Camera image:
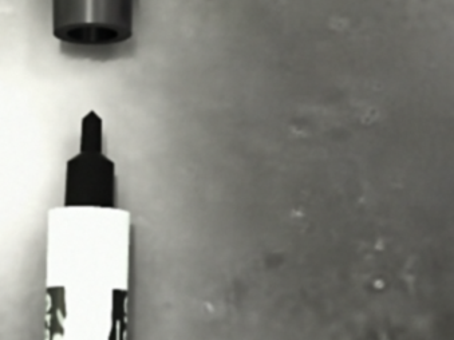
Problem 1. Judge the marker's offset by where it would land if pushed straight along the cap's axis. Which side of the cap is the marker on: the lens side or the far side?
the far side
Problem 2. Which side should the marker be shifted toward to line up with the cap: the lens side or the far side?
the lens side
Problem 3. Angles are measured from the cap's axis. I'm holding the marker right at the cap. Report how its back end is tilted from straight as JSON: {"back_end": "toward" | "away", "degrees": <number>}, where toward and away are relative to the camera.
{"back_end": "toward", "degrees": 3}
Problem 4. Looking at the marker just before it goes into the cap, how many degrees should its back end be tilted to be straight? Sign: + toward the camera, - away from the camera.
-3°
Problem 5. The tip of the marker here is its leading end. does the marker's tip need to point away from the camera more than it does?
no
